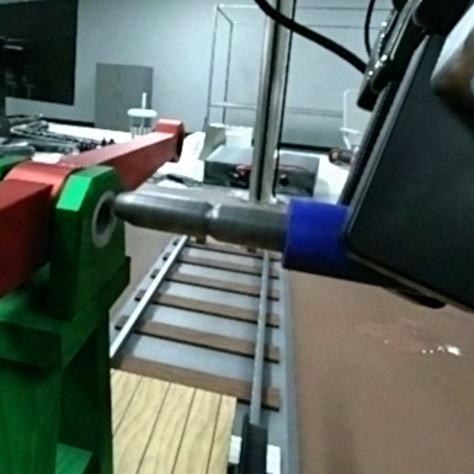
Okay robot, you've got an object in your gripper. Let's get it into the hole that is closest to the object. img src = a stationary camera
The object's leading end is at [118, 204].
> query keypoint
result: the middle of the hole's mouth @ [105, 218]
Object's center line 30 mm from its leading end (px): [277, 231]
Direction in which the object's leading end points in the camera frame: [-0.98, -0.13, 0.17]
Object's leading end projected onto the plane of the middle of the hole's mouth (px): [91, 200]
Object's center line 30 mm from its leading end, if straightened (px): [278, 228]
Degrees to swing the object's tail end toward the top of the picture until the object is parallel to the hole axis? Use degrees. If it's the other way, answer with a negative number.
1.1
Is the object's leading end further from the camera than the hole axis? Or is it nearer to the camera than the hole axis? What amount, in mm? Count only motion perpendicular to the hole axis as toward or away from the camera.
Nearer, 8 mm
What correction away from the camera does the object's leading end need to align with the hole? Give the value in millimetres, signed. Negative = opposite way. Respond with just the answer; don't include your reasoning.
8
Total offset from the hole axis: 9 mm
